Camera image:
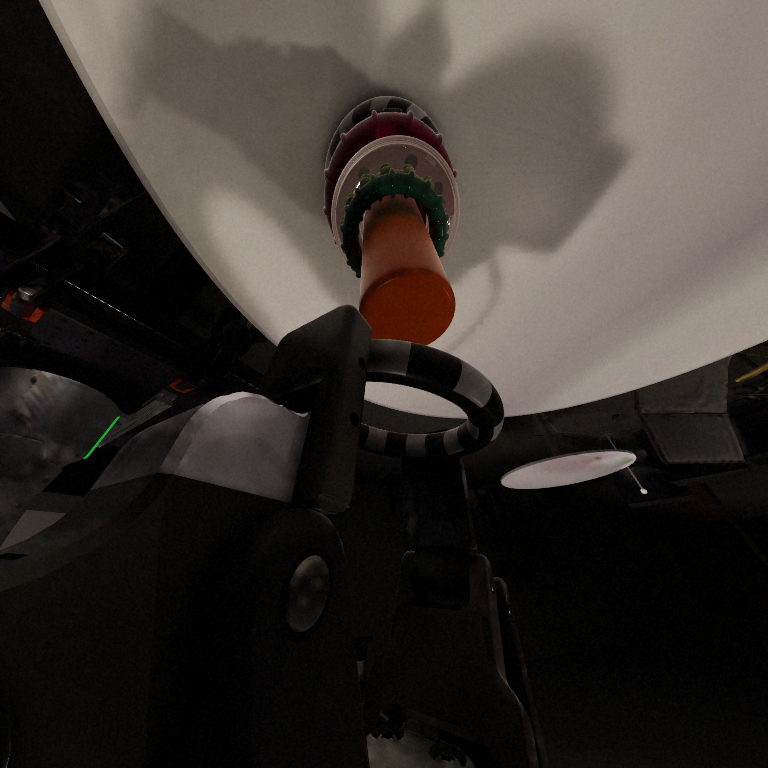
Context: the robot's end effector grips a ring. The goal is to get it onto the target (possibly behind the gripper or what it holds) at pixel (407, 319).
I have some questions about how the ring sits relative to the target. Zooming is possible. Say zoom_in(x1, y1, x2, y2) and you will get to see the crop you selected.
zoom_in(190, 160, 530, 500)
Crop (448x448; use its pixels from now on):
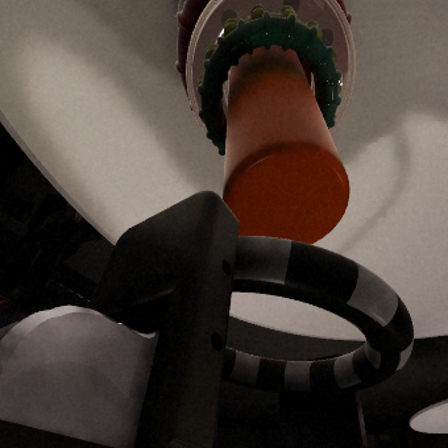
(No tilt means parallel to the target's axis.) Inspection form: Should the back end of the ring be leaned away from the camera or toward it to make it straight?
The back end should be leaned 2° toward the camera.
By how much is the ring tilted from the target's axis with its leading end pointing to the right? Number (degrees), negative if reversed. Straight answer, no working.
+13
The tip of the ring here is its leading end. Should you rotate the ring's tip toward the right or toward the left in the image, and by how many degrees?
Toward the left, 13°
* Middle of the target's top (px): [286, 209]
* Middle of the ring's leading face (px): [271, 318]
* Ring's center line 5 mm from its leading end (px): [268, 337]
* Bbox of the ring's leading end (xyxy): [153, 229, 404, 366]
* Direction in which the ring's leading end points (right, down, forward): [0.18, -0.82, 0.55]
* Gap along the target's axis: 4.0 cm
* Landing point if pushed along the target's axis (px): [262, 212]
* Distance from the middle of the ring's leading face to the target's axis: 0.8 cm
